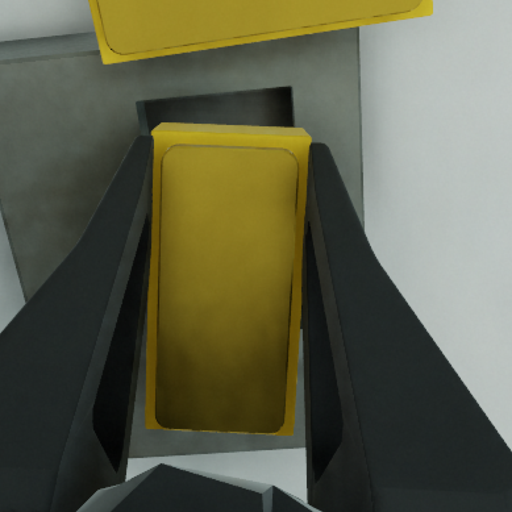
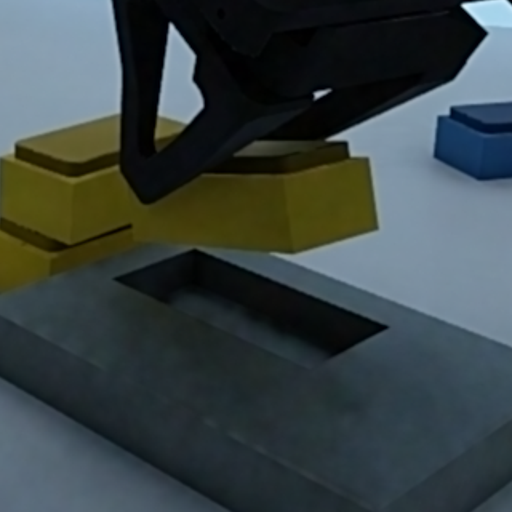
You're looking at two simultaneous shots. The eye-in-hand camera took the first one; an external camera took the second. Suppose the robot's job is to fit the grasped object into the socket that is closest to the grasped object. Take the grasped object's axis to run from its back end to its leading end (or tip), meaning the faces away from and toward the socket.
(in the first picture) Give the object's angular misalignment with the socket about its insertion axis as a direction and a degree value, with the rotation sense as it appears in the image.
clockwise 8 deg
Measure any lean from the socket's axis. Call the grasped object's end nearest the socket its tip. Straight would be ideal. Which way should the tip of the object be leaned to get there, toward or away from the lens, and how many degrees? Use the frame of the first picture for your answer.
Toward the lens, 17°
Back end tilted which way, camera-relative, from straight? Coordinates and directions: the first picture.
Toward the camera.
